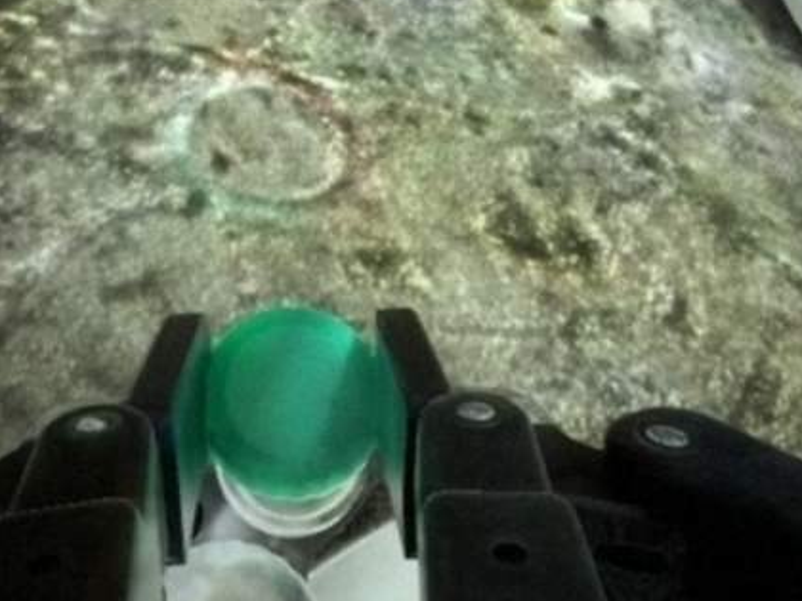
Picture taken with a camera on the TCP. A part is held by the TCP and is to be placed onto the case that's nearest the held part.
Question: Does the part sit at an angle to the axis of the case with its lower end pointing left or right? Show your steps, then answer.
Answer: Lower end at [291, 404]
10 mm back along its center line: [291, 388]
If it were straight, that would be at [297, 384]
The difference has a component of 4.3 px left
At about 6.2 px/mm, that's 4.3 / 6.2 = 0.7 mm
Its top leans asin(0.7 / 10) = 4° that way, so its lower end points right
Final answer: Right
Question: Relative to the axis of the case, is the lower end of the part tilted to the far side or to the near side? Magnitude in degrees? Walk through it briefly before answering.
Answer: Lower end at [291, 404]
10 mm back along its center line: [291, 388]
If it were straight, that would be at [297, 384]
The difference has a component of 5.4 px to the near side
At about 5.96 px/mm, that's 5.4 / 5.96 = 0.9 mm
Its top leans asin(0.9 / 10) = 5° that way, so its lower end points to the far side
Final answer: Far side, 5°
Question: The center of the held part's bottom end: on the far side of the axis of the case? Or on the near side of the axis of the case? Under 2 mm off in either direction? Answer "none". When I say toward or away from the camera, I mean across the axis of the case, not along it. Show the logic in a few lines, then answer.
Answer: Lower end at [291, 404], case at [295, 445]
Gap along the axis ≈ 4.1 mm
Pushed straight on, it lands at [289, 412]
Its miss has a component of 28.7 px to the far side
Scale that way ≈ 5.67 px/mm
Offset = 28.7 / 5.67 = 5.1 mm
Final answer: Far side
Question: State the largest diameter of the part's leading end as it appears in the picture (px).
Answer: 187 px
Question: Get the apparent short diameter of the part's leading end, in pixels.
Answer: 185 px
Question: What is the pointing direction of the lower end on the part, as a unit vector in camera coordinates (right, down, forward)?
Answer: [-0.02, 0.51, 0.86]
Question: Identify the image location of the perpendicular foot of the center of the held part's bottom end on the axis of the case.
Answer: [297, 438]
